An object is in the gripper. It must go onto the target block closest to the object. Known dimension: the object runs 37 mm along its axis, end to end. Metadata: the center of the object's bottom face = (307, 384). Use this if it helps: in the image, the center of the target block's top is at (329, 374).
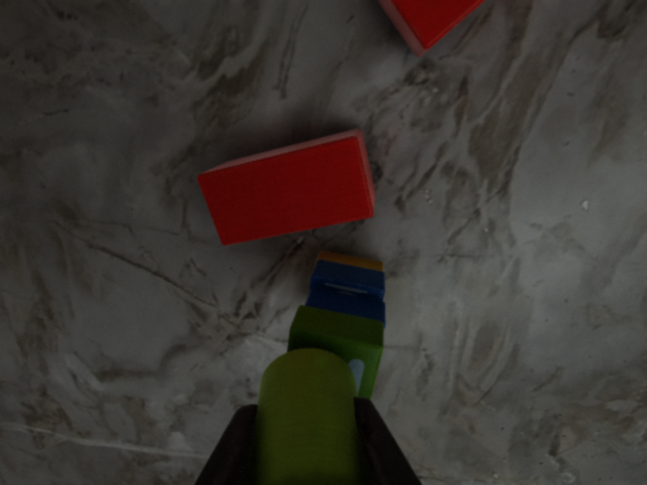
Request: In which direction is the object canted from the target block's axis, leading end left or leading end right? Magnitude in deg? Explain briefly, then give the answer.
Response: Leading end at (307, 384)
20 mm back along its center line: (308, 444)
If it were straight, that would be at (292, 443)
The difference has a component of 15.9 px right
At about 4.01 px/mm, that's 15.9 / 4.01 = 4.0 mm
Its tail end leans asin(4.0 / 20) = 12° that way, so its leading end points left
Answer: Left, 12°
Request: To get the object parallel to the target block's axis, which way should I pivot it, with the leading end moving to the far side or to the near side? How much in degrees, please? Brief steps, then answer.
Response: Leading end at (307, 384)
20 mm back along its center line: (308, 444)
If it were straight, that would be at (292, 443)
The difference has a component of 2.5 px to the near side
At about 2.77 px/mm, that's 2.5 / 2.77 = 0.9 mm
Its tail end leans asin(0.9 / 20) = 3° that way, so its leading end points to the far side
Answer: Near side, 3°
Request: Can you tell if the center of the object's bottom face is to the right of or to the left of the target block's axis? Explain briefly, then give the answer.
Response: Leading end at (307, 384), target block at (329, 374)
Gap along the axis ≈ 5.2 mm
Pushed straight on, it lands at (311, 372)
Its miss has a component of 18.5 px left
Scale that way ≈ 3.21 px/mm
Offset = 18.5 / 3.21 = 5.8 mm
Answer: Left
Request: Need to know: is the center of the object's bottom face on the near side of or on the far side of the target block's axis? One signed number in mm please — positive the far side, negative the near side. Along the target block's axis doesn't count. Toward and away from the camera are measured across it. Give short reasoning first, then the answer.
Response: Leading end at (307, 384), target block at (329, 374)
Gap along the axis ≈ 5.2 mm
Pushed straight on, it lands at (311, 372)
Its miss has a component of 2.6 px to the far side
Scale that way ≈ 2.47 px/mm
Offset = 2.6 / 2.47 = 1.1 mm
Answer: 1.1
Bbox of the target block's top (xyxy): [281, 328, 383, 417]
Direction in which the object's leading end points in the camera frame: [-0.05, -0.37, 0.93]
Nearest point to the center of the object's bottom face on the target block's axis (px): (327, 387)
